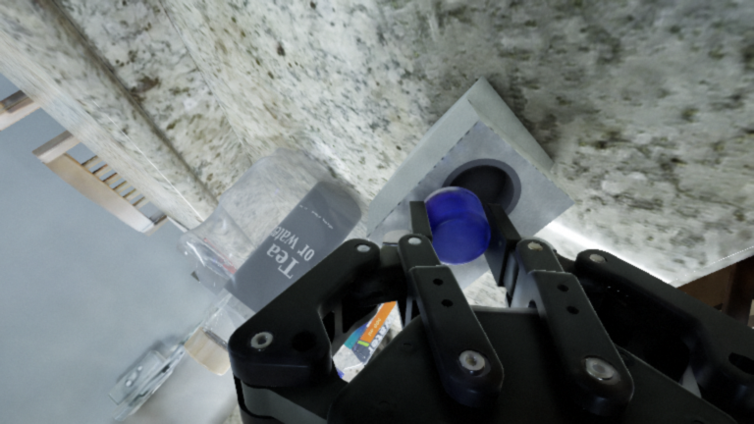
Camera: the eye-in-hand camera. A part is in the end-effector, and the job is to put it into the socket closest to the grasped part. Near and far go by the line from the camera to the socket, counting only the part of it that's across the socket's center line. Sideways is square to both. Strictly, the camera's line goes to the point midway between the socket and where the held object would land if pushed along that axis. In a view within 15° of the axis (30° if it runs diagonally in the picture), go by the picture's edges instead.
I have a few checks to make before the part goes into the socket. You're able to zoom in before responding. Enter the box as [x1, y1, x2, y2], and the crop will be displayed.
[350, 90, 550, 290]
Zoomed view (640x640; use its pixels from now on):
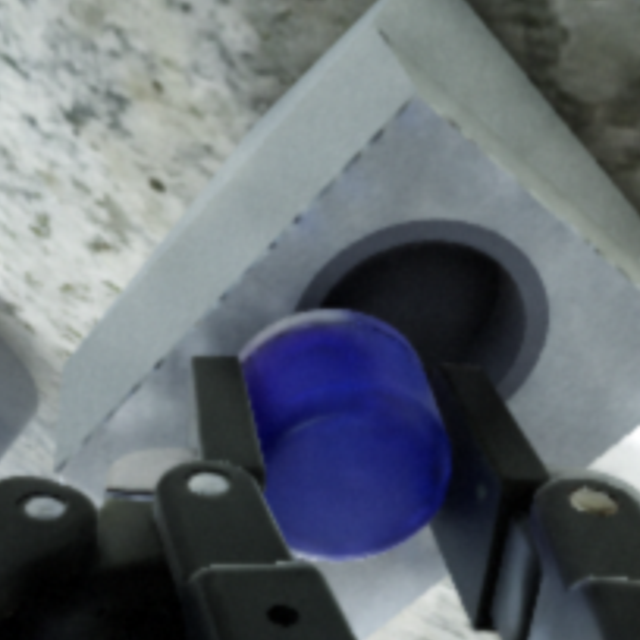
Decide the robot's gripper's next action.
Shift the part 1.61 cm right and 0.27 cm towards the camera. Then push it straight in.
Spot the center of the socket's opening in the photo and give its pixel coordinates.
(416, 337)
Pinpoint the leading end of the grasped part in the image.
(322, 396)
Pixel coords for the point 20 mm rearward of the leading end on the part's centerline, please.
(341, 473)
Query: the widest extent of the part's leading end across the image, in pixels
203 px
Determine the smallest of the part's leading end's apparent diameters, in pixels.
168 px
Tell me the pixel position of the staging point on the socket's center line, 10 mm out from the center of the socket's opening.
(431, 372)
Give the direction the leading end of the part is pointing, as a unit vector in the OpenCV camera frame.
[0.05, -0.52, 0.85]
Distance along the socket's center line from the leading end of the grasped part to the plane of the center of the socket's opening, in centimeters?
0.35 cm
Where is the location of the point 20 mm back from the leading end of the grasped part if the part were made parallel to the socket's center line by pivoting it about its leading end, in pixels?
(343, 475)
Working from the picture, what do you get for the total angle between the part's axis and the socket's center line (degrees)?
1°
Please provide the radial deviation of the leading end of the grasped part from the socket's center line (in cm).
1.64 cm
